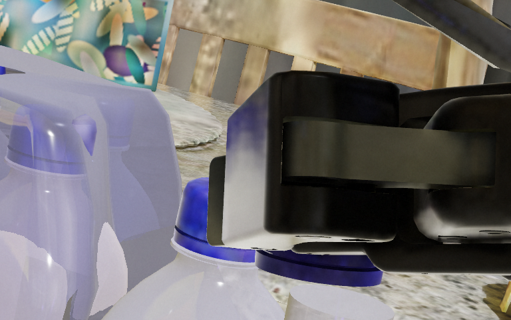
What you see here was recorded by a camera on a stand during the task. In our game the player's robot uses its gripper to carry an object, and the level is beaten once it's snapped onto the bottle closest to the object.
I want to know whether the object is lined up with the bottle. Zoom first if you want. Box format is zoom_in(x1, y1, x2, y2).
zoom_in(170, 10, 480, 320)
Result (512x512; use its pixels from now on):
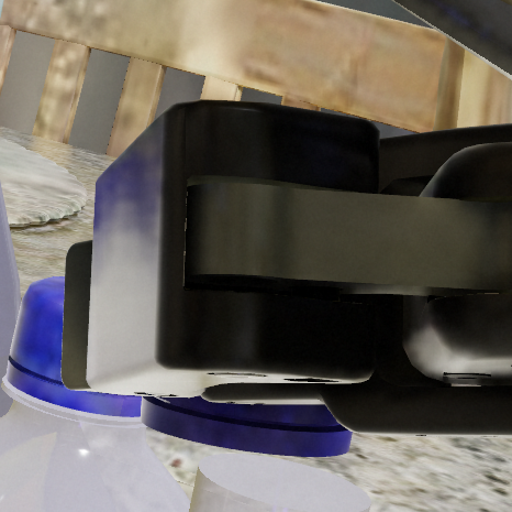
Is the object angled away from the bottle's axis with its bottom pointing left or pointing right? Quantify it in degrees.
right, 4°
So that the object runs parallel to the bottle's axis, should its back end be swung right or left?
right
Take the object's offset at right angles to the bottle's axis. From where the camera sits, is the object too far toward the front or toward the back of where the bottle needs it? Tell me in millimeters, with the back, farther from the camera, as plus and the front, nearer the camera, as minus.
-5.1 mm
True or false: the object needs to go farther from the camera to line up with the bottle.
True
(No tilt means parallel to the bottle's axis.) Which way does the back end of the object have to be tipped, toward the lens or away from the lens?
Toward the lens
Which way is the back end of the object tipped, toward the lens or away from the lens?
Away from the lens
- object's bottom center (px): (244, 434)
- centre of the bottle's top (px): (284, 481)
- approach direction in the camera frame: [-0.21, 0.96, 0.17]
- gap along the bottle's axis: 6.8 mm
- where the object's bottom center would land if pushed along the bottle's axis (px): (234, 479)
